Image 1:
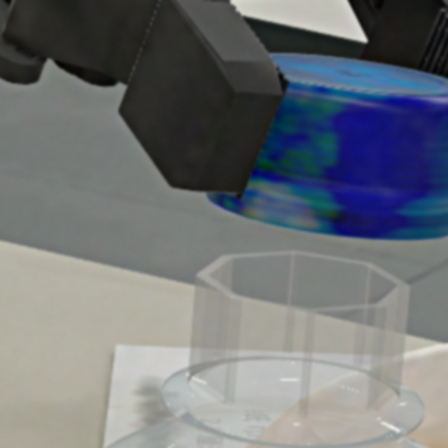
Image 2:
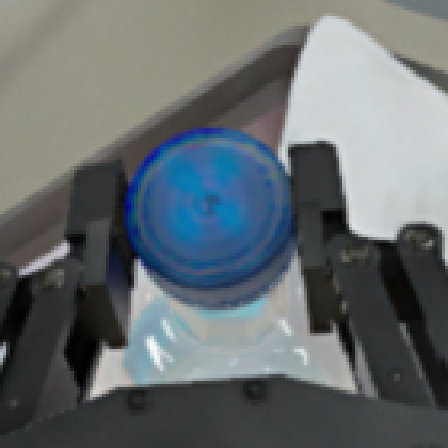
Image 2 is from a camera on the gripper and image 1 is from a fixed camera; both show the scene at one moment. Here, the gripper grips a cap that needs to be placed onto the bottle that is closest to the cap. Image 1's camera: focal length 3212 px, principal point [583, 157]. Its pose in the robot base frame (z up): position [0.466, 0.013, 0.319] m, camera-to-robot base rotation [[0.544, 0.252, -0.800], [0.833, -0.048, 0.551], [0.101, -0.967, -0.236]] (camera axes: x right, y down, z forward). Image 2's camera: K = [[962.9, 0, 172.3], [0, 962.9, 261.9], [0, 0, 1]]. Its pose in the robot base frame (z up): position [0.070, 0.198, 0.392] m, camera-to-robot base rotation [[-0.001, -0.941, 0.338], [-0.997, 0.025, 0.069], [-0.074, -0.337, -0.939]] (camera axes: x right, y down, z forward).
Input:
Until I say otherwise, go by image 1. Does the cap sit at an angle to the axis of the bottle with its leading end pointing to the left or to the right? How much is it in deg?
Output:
3° left
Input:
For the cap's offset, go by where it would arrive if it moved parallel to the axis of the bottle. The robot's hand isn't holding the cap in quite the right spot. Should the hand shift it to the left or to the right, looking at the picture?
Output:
It should shift it to the left.
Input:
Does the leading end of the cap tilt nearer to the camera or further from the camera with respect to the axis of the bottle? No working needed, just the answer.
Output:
nearer
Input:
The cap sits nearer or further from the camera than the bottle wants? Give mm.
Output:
Nearer, 2.4 mm.
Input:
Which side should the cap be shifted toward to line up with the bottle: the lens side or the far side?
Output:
the far side
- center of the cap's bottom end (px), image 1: [334, 213]
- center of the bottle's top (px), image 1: [303, 280]
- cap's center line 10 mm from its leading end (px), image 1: [345, 132]
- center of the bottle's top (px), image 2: [227, 267]
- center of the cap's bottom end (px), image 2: [218, 233]
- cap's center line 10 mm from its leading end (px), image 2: [212, 216]
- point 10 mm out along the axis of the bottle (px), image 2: [226, 249]
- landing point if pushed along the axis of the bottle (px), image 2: [219, 250]
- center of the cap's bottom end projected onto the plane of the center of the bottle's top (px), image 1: [327, 288]
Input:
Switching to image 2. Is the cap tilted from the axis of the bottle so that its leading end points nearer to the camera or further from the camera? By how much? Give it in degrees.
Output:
3° further
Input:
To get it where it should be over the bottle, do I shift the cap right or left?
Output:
right
